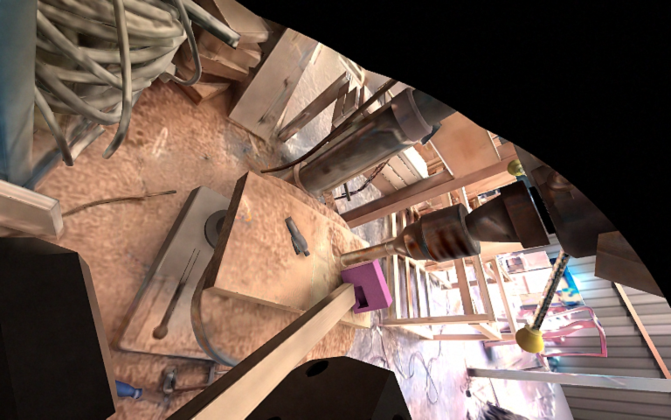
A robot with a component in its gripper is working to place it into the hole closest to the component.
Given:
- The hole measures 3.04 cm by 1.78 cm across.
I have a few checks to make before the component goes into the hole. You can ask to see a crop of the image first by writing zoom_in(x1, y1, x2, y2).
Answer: zoom_in(300, 240, 400, 340)
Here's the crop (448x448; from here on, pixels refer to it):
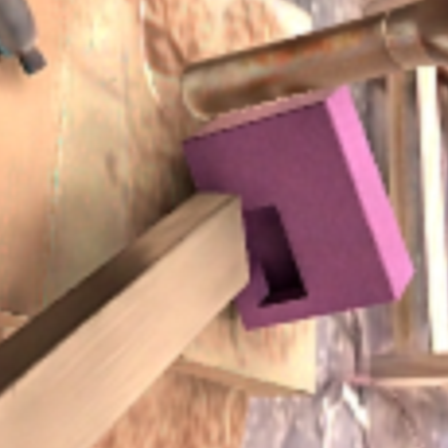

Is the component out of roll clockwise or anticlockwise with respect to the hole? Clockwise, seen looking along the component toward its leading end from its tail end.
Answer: clockwise

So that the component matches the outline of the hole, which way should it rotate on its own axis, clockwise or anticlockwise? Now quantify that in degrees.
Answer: anticlockwise, 13 degrees

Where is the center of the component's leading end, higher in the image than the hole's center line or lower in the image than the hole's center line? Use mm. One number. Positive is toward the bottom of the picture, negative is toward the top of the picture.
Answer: -7.8

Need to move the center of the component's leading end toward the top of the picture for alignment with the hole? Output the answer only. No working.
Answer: no
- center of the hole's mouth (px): (267, 256)
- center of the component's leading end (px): (222, 236)
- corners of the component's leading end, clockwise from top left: (195, 192), (239, 193), (250, 281), (206, 279)
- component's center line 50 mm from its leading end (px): (154, 298)
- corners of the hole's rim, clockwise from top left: (227, 215), (275, 203), (308, 297), (258, 307)
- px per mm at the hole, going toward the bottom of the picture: 3.1
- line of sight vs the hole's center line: 28 degrees
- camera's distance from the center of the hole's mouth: 37.3 cm
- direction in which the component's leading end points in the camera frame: [0.43, -0.04, 0.90]

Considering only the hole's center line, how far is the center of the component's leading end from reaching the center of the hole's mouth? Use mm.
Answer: Unclear at this size: probably 0 to 14 mm. A closer look would settle it.
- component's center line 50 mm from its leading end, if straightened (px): (156, 298)
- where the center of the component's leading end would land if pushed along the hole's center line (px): (233, 226)
